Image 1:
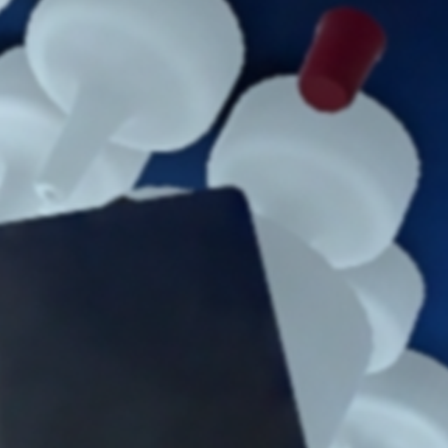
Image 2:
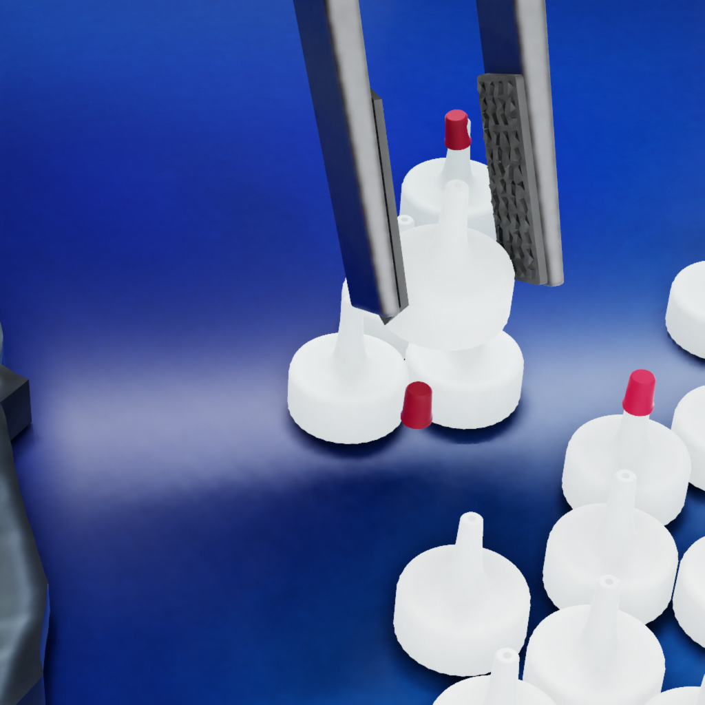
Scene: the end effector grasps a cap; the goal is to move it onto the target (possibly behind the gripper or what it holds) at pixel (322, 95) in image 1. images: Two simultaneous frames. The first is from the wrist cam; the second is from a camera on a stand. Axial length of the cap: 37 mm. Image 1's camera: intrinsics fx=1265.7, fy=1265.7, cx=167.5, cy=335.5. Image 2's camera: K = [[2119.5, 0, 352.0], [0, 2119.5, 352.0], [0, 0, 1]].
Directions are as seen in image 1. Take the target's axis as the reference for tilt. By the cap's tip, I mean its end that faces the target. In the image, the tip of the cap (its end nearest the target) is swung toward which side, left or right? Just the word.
right
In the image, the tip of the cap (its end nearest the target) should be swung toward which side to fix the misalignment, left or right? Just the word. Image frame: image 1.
left
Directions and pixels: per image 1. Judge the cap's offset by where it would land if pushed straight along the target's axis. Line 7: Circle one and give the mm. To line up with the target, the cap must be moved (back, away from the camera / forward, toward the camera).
Forward, toward the camera, 4.0 mm
